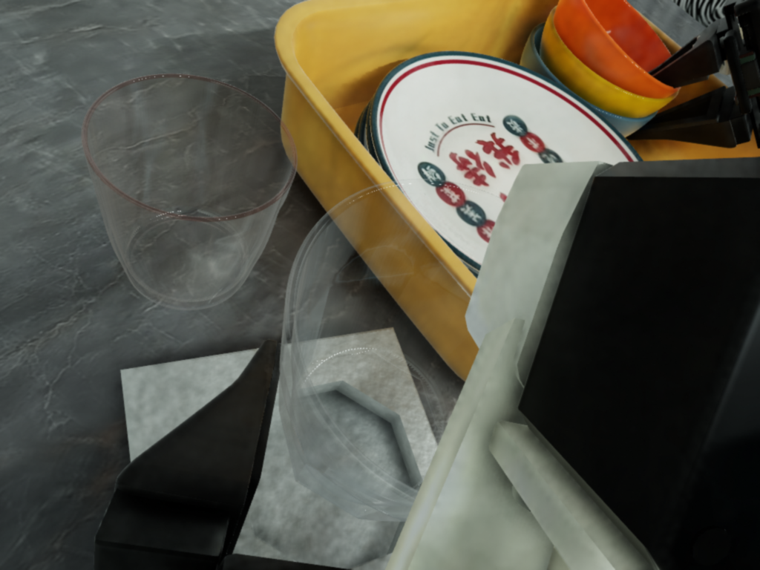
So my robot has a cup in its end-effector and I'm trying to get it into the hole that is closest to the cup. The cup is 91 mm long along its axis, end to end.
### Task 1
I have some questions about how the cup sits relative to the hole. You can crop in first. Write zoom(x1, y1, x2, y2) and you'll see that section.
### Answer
zoom(170, 120, 620, 570)
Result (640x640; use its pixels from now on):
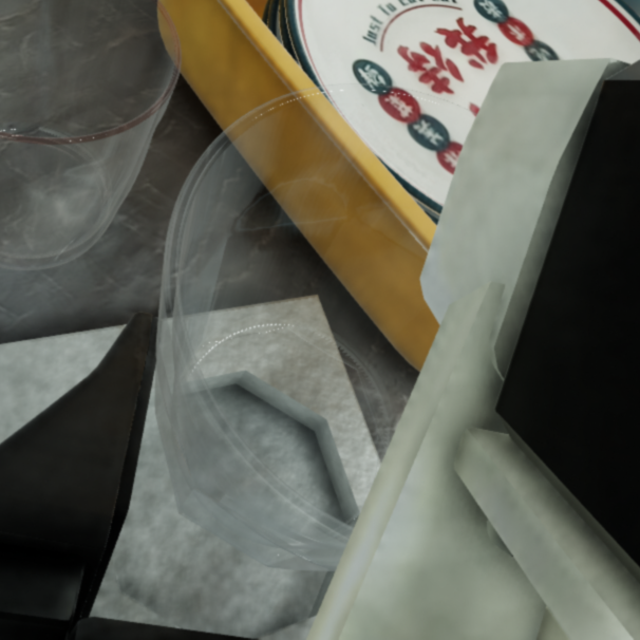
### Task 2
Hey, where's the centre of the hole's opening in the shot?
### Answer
(233, 496)
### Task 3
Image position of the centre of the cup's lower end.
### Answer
(275, 435)
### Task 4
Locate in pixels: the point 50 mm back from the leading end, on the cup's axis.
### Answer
(340, 371)
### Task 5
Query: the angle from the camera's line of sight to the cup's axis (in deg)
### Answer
22°
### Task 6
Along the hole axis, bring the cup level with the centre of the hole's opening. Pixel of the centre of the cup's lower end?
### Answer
(263, 448)
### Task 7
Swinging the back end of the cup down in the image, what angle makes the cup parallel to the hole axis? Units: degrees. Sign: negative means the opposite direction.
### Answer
-4
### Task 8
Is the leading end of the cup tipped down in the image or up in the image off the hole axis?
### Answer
Up
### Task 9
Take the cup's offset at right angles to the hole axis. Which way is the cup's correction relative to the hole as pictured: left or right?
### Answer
Left
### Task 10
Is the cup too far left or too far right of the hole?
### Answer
right
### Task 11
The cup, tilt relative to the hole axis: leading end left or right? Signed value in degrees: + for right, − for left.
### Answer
2
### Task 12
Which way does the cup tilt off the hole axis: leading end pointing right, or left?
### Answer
Right
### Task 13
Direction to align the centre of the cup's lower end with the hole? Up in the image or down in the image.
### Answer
Down
